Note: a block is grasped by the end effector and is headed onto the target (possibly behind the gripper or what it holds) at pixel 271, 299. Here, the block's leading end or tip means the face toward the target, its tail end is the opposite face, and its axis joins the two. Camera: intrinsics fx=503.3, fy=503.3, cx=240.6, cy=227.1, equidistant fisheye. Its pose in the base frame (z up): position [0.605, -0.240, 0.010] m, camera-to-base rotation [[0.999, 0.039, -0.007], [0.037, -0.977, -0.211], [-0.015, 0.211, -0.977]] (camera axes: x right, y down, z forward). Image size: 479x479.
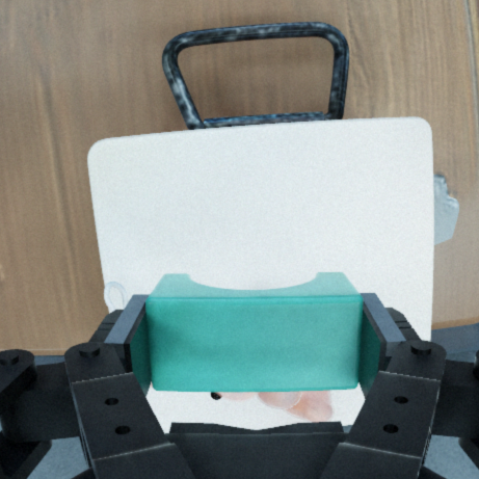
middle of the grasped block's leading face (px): (253, 314)
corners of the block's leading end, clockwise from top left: (162, 272), (344, 270), (341, 351), (166, 353)
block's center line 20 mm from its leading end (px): (254, 335)
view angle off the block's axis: 19 deg
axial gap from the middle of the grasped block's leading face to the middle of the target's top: 52 mm
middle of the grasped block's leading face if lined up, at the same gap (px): (278, 351)
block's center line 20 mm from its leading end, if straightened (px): (254, 339)

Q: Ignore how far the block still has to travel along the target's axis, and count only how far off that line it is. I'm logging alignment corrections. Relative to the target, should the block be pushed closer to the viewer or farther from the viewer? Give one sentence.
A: It should be pushed farther from the viewer.

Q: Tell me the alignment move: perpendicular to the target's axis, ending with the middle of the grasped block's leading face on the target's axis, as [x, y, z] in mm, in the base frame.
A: [9.0, -13.7, 0.0]

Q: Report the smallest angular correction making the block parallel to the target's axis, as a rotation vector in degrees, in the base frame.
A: [3, 0, 0]

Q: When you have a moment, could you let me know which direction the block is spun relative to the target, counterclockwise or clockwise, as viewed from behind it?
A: Clockwise

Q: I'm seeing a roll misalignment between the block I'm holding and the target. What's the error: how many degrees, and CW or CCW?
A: 4° CW

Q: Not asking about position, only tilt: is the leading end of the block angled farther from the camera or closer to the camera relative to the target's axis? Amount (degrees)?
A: 3 deg farther

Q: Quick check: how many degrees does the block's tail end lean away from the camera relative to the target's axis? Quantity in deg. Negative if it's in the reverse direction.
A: -3

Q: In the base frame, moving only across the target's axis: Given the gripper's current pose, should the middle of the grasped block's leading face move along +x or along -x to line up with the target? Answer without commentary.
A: +x

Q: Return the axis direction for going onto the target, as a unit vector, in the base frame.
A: [0.00, 0.00, -1.00]

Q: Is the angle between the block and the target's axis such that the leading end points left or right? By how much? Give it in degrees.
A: 0 deg

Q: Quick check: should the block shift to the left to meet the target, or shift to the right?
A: It should shift to the right.

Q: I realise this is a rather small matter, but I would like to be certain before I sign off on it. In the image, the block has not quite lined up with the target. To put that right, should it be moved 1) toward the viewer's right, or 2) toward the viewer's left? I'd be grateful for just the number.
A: 1
